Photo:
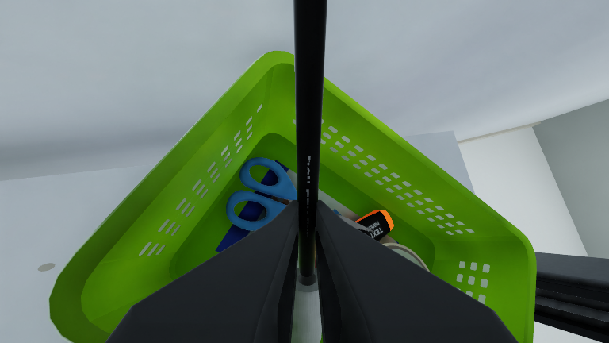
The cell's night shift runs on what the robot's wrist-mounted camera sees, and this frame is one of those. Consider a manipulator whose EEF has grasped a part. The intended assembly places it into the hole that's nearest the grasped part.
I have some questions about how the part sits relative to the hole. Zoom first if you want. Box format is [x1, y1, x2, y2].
[250, 210, 350, 310]
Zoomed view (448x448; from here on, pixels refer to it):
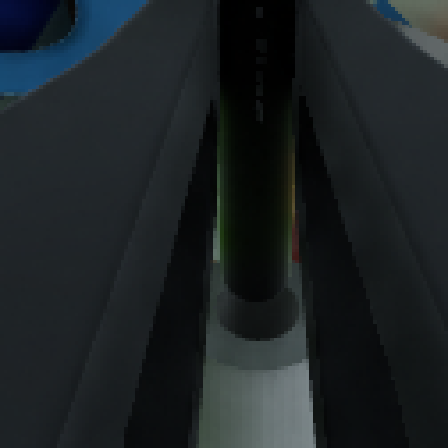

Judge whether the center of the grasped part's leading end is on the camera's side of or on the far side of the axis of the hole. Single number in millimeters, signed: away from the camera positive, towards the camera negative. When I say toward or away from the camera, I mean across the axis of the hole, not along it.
2.0

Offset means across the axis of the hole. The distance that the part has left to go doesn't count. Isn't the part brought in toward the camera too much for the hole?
No

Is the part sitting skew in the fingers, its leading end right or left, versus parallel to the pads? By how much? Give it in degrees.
0°

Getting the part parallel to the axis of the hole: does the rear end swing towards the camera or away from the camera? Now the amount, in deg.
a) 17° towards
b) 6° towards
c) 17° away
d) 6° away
c

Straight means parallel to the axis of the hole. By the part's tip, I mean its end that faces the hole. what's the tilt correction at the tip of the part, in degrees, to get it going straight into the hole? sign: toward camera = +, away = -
+17°

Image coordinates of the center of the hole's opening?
(257, 307)

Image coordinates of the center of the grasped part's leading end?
(255, 271)

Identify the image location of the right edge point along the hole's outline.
(300, 309)

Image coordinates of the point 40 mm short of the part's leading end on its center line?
(258, 58)

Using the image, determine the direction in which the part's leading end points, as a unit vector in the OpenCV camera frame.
[0.00, 0.84, 0.54]

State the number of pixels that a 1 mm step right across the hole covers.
7.6

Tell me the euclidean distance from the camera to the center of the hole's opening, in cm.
14.0 cm

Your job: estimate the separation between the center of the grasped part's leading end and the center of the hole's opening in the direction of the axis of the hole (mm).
3.9 mm

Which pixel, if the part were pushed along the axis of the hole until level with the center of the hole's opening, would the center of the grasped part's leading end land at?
(254, 296)

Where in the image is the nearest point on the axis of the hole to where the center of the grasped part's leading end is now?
(258, 282)
